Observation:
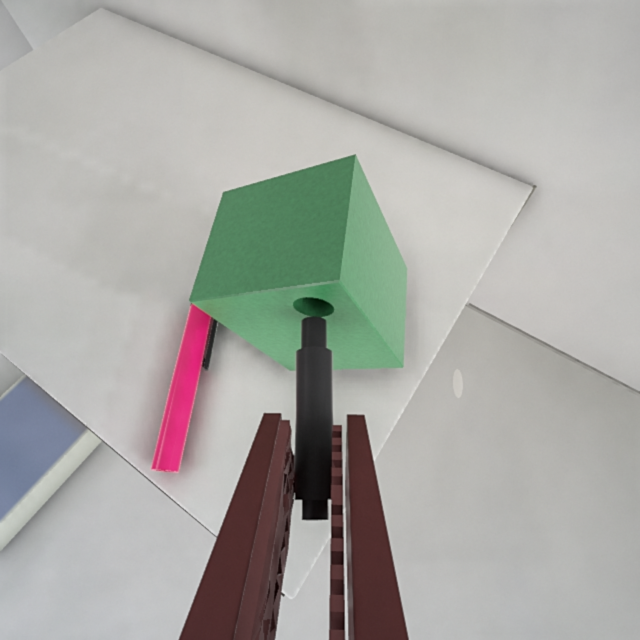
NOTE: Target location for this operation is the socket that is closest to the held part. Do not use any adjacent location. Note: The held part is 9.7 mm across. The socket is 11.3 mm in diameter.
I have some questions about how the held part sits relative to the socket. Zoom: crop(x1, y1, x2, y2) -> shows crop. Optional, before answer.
crop(200, 220, 410, 430)
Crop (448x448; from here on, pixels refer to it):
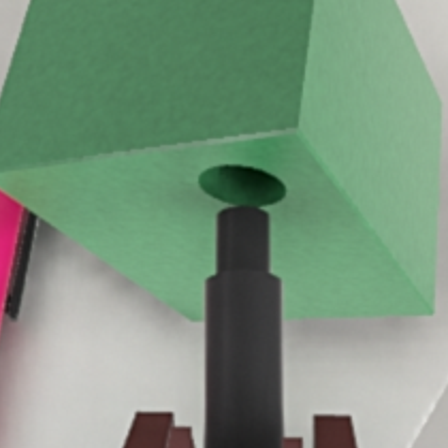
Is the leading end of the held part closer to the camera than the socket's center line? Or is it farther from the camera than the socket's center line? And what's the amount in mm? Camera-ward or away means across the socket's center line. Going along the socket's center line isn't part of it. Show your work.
Leading end at (242, 217), socket at (242, 186)
Gap along the axis ≈ 3.1 mm
Pushed straight in, it lands at (246, 195)
Its miss has a component of 7.9 px farther from the camera
Scale that way ≈ 3.52 px/mm
Offset = 7.9 / 3.52 = 2.2 mm
Answer: farther, 2.2 mm
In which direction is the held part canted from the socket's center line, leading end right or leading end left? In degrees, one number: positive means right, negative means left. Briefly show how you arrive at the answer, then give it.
Leading end at (242, 217)
20 mm back along its center line: (243, 372)
If it were straight, that would be at (219, 369)
The difference has a component of 24.4 px right
At about 8.51 px/mm, that's 24.4 / 8.51 = 2.9 mm
Its tail end leans asin(2.9 / 20) = 8° that way, so its leading end points left
Answer: -8
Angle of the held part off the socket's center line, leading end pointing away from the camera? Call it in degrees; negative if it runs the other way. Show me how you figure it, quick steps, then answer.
If it were straight, the held part would be seen about 65° from end-on
It's seen about 66° from end-on
Its tail end leans 66 - 65 = 1° farther from the camera, so its leading end points closer to the camera
Answer: -1
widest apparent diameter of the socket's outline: 90 px
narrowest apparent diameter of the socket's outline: 41 px
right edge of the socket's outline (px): (286, 193)
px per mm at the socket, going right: 7.9
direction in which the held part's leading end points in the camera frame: [-0.01, -0.91, 0.41]
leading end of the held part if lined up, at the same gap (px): (238, 208)
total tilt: 8°
